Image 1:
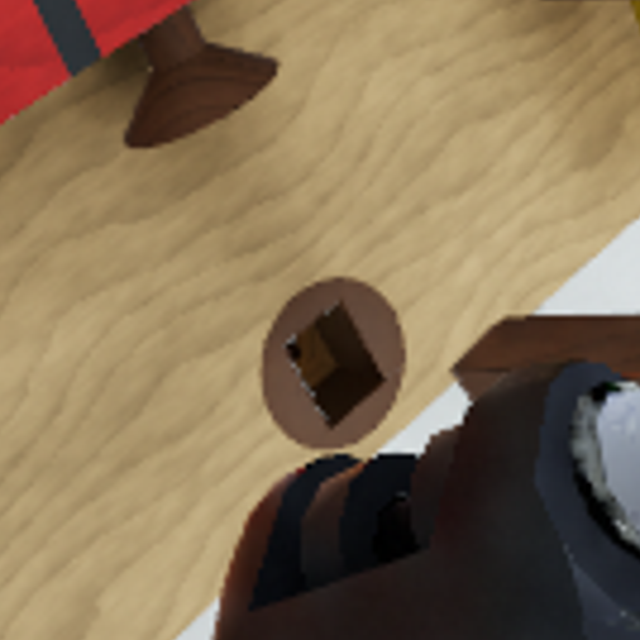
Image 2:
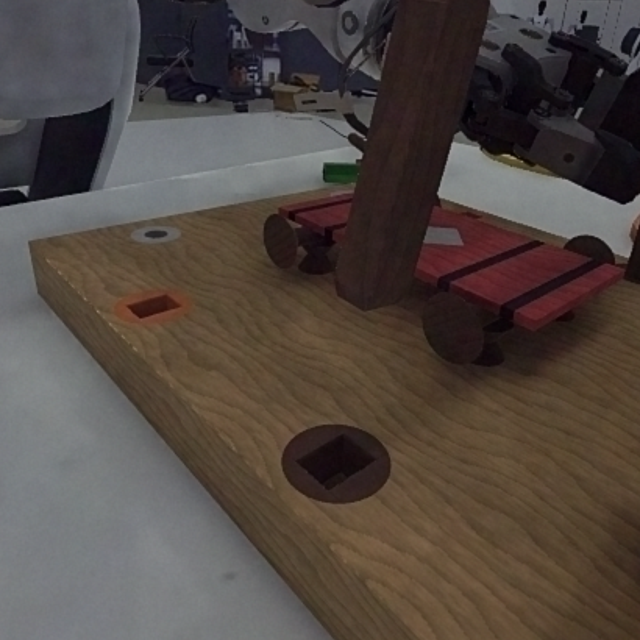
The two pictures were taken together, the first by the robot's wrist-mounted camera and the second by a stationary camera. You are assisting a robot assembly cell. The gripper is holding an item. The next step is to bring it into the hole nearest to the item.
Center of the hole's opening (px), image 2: (336, 460)
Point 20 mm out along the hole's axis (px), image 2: (341, 396)
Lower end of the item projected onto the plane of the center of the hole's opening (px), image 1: (316, 332)
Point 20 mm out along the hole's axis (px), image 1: (408, 388)
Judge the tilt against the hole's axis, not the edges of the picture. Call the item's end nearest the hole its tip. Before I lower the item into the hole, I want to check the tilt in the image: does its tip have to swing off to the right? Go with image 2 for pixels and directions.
Yes
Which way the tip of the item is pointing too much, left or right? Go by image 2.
It points too much to the left.
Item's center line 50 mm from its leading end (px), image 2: (427, 73)
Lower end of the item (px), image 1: (492, 385)
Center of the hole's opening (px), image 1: (335, 364)
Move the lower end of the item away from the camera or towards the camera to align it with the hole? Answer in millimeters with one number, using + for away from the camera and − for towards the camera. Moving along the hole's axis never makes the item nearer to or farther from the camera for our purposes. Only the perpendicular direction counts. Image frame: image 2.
-4.9
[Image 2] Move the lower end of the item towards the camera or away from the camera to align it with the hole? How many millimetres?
Towards, 4.9 mm
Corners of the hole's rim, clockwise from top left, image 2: (297, 461), (344, 434), (374, 459), (328, 489)
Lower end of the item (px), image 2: (368, 300)
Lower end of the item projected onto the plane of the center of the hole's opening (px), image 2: (354, 448)
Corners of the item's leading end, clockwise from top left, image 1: (487, 323), (538, 398), (498, 446), (443, 370)
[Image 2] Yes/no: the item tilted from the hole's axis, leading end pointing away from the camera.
No
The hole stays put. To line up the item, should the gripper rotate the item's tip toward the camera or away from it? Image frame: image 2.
Rotate the tip 3.9° away from the camera.
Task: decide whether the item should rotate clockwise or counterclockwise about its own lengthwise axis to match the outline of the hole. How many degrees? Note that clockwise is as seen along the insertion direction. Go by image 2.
Clockwise, 3.8 degrees
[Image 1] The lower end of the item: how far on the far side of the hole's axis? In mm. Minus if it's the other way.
-5.3
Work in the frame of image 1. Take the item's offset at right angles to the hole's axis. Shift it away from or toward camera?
Away
